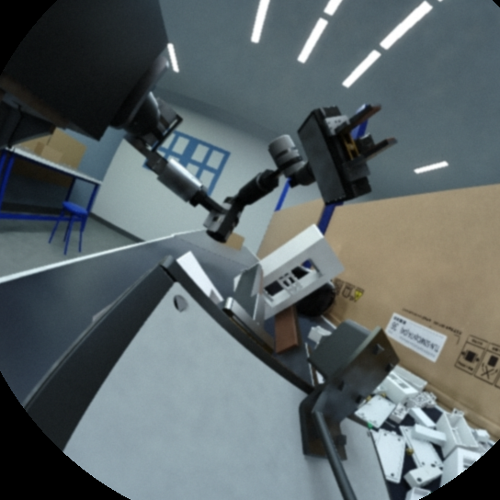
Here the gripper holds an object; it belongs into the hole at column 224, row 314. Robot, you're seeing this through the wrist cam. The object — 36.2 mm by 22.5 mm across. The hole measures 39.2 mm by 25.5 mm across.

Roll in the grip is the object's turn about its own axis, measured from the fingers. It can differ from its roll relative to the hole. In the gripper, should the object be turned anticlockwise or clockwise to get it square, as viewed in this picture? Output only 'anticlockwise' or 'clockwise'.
clockwise
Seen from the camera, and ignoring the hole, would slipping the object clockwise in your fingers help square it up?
Yes
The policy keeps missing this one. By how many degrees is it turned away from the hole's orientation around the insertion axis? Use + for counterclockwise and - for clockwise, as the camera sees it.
13°
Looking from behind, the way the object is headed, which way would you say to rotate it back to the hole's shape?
Clockwise.
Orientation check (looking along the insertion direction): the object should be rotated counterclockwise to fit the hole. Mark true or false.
False
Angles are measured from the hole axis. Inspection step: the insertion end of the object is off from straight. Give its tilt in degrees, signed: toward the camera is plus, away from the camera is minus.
-13°
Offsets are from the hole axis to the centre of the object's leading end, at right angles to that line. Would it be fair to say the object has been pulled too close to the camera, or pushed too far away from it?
pushed
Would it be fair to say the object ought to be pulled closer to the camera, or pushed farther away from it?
pulled
